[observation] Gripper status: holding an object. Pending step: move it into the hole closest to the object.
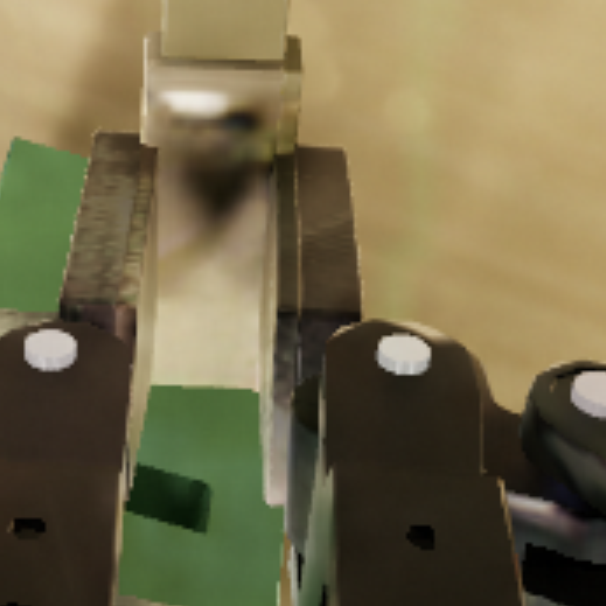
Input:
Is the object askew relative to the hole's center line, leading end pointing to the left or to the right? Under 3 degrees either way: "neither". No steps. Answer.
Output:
right
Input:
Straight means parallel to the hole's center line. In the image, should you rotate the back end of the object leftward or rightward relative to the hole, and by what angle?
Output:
Rightward, 12°
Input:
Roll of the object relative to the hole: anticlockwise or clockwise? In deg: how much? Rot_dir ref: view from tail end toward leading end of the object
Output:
7 degrees anticlockwise
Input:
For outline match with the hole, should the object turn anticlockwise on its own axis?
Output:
no
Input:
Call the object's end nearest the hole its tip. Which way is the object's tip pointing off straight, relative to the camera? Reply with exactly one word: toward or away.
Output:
away
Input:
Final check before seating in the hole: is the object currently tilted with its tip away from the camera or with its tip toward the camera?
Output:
It is tilted with its tip 4° away from the camera.
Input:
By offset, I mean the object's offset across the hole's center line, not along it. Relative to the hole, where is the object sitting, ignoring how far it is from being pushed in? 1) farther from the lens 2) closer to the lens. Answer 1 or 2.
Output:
2
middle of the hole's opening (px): (144, 490)
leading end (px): (202, 369)
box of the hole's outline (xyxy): [73, 448, 213, 534]
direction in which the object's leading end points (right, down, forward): [-0.02, 0.77, 0.64]
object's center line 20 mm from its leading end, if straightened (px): (253, 238)
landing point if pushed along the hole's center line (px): (150, 502)
